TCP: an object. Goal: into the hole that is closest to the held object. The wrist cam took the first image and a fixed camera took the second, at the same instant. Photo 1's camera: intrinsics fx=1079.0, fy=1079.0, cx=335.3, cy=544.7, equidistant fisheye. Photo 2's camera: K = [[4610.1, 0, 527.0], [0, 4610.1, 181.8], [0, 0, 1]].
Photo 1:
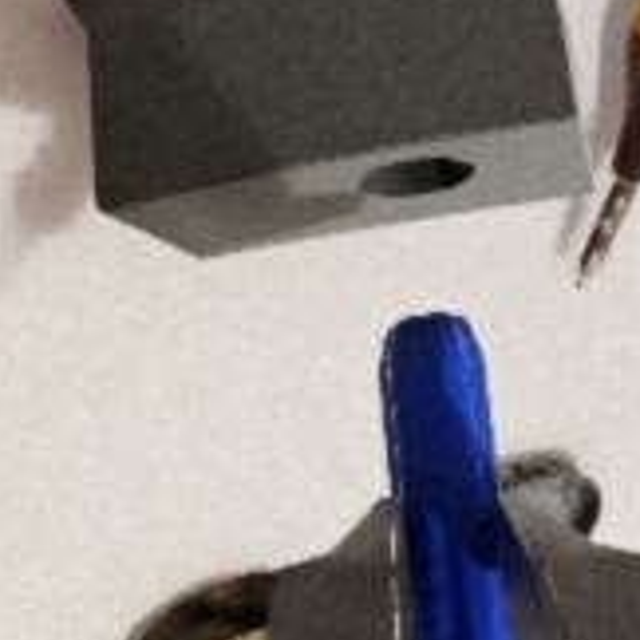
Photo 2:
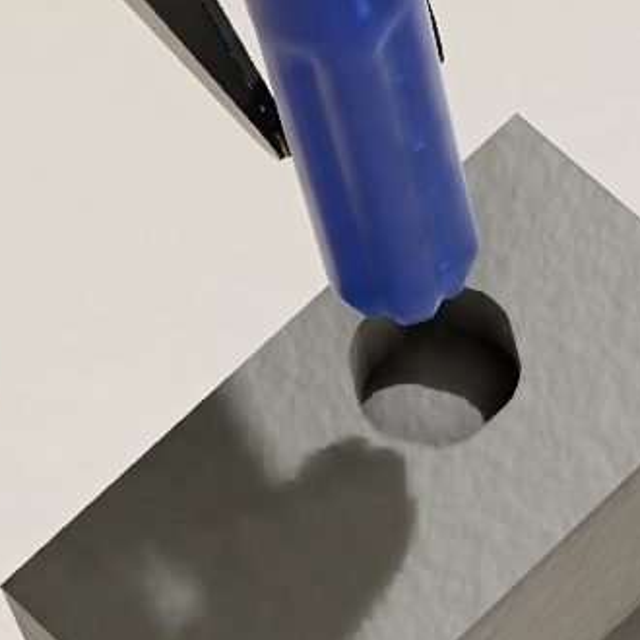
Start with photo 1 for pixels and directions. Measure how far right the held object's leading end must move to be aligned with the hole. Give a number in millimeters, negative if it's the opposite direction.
0.8

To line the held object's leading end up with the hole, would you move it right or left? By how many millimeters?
right, 0.8 mm

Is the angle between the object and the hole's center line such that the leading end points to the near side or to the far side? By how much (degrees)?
far side, 3°

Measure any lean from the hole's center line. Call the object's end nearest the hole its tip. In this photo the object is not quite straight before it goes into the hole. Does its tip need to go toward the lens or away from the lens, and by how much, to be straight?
Toward the lens, 3°

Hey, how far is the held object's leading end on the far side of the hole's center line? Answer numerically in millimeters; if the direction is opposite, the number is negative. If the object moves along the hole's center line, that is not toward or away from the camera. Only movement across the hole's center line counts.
0.3

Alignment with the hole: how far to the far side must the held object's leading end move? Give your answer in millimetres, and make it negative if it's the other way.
-0.3
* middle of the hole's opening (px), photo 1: (415, 178)
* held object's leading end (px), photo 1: (426, 318)
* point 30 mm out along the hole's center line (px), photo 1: (440, 395)
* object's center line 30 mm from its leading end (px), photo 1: (450, 544)
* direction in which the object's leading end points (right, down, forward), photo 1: [-0.10, -0.99, 0.05]
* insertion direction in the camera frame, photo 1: [-0.10, -0.99, -0.01]
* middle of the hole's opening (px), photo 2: (433, 362)
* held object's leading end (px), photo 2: (407, 273)
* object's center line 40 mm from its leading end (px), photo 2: (343, 29)
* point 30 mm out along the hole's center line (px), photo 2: (401, 212)
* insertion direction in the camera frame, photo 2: [0.07, 0.46, 0.89]
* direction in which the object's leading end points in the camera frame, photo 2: [0.10, 0.50, 0.86]
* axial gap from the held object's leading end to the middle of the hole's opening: 19.6 mm
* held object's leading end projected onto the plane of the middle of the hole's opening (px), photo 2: (428, 369)
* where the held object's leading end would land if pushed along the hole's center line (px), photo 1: (410, 179)
